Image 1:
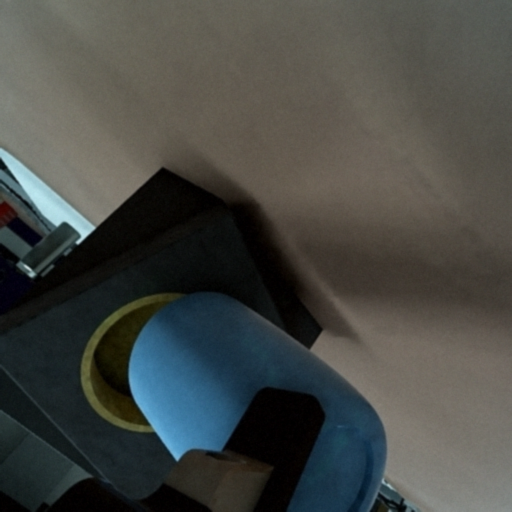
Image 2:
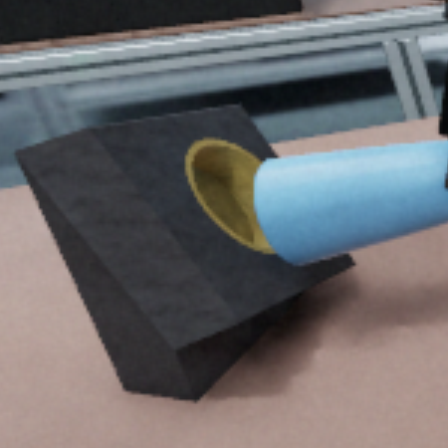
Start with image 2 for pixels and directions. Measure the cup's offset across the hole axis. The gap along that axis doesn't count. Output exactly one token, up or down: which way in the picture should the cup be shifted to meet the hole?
up
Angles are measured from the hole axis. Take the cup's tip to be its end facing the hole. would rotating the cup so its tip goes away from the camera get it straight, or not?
yes
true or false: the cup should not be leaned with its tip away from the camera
false
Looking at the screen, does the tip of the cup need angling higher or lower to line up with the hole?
Lower
